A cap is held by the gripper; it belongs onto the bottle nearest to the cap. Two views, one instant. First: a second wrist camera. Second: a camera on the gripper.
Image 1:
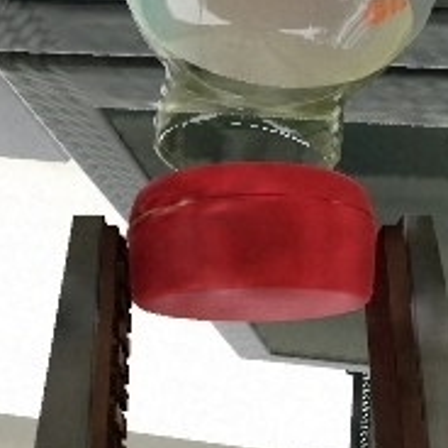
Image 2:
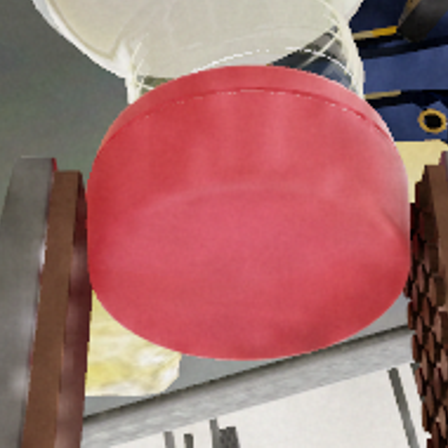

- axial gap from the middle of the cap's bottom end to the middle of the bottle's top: 5.6 mm
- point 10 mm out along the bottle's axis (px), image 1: (233, 219)
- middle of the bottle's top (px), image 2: (254, 121)
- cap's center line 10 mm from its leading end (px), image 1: (252, 256)
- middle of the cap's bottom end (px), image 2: (246, 160)
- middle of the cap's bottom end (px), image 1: (251, 194)
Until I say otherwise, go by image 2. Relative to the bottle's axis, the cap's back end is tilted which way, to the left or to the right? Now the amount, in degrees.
left, 9°
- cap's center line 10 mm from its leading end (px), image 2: (249, 226)
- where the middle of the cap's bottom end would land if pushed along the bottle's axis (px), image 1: (256, 163)
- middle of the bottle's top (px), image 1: (243, 161)
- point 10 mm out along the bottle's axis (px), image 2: (270, 186)
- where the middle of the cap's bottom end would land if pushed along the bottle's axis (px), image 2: (238, 125)
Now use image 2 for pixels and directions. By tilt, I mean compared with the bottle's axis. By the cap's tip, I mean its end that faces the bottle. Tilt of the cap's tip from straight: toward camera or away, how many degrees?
Away, 6°
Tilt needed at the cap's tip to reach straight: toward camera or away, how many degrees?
Toward, 6°
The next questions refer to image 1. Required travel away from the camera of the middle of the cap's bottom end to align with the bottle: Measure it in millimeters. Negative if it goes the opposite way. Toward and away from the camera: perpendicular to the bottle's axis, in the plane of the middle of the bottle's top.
0.3
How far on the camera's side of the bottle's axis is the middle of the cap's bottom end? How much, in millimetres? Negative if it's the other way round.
0.3
